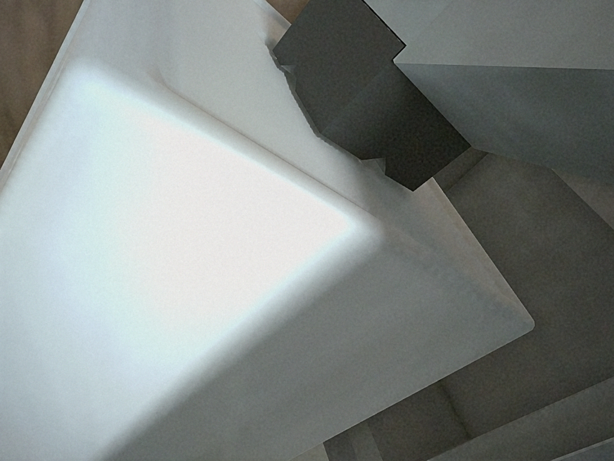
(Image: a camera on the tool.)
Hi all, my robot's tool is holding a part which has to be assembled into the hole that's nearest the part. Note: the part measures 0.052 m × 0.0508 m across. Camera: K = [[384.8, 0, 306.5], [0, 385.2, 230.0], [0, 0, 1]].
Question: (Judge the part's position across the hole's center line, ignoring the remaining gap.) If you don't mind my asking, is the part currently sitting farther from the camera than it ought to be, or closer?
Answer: farther
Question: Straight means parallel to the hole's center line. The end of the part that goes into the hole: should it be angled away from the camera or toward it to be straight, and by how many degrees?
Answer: Toward the camera, 2°
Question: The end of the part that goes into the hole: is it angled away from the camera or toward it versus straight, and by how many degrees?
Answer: Away from the camera, 2°
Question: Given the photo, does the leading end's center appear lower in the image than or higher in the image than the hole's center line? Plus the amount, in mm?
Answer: 1.9 mm lower
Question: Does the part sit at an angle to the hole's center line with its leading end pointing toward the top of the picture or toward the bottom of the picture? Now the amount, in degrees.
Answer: 13° down
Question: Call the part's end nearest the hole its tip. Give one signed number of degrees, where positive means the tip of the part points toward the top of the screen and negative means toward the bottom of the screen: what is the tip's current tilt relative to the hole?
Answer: -13
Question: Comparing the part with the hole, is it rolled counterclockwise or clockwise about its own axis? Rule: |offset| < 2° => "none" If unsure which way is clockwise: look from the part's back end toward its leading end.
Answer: none
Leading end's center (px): (336, 279)
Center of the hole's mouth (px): (421, 275)
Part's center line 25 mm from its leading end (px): (231, 237)
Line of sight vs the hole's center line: 33°
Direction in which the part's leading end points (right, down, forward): [0.70, 0.34, 0.62]
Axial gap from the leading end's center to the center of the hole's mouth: 11.4 mm
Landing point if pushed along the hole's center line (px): (374, 281)
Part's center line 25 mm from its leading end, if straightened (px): (221, 272)
